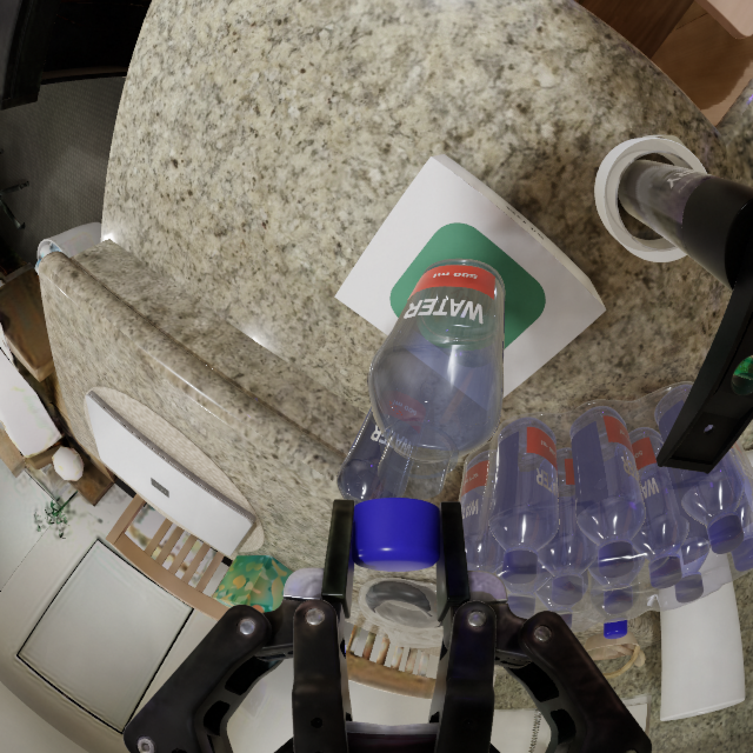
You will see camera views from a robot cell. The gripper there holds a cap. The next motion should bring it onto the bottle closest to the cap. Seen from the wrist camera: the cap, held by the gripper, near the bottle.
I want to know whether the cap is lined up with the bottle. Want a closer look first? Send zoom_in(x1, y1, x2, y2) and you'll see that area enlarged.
zoom_in(310, 400, 470, 560)
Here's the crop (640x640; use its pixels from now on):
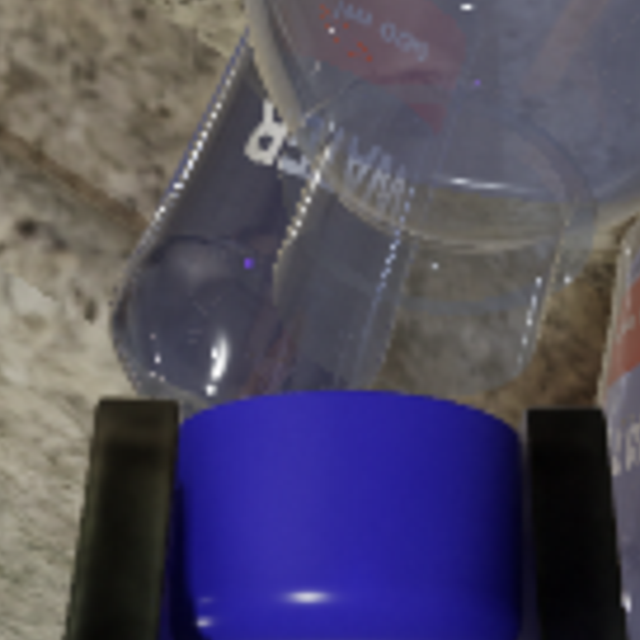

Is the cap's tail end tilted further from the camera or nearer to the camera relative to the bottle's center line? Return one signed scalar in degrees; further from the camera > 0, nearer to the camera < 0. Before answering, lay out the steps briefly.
If it were straight, the cap would be seen about 58° from end-on
It's seen about 72° from end-on
Its tail end leans 72 - 58 = 14° further from the camera, so its leading end points nearer to the camera
=> 14

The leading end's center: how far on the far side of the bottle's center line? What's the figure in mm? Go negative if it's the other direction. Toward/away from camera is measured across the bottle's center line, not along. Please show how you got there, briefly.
Leading end at (345, 447), bottle at (399, 317)
Gap along the axis ≈ 12.7 mm
Pushed straight on, it lands at (382, 339)
Its miss has a component of 26.2 px further from the camera
Scale that way ≈ 6.4 px/mm
Offset = 26.2 / 6.4 = 4.1 mm
=> 4.1
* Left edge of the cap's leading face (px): (170, 438)
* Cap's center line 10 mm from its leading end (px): (343, 555)
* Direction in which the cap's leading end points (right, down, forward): [0.04, -0.78, 0.62]
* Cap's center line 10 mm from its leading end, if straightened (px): (314, 540)
